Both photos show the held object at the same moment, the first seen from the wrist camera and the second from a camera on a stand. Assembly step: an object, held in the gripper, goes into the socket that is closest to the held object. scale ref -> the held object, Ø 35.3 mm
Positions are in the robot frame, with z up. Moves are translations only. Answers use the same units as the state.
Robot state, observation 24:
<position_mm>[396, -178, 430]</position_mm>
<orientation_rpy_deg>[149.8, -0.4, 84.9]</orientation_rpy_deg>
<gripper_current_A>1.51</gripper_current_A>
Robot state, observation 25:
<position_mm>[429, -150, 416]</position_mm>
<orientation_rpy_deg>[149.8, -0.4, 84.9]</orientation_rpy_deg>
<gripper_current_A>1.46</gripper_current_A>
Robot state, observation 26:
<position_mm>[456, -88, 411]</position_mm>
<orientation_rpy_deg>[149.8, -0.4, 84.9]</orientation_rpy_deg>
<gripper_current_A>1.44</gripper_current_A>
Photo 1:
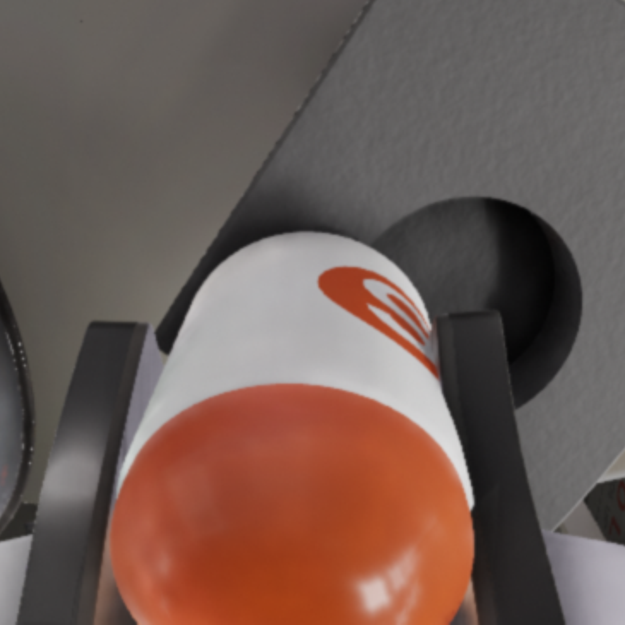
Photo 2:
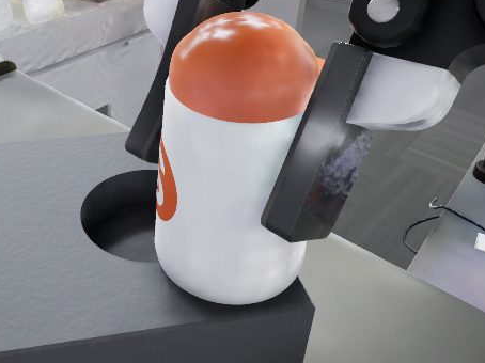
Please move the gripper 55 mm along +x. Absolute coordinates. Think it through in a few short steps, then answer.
Now at [456, -88, 411]
Move by [55, 0, 0]
x: 456 + 55 = 511
y: -88 + 0 = -88
z: 411 + 0 = 411
Answer: [511, -88, 411]
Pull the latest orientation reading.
[149.8, -0.4, 84.9]
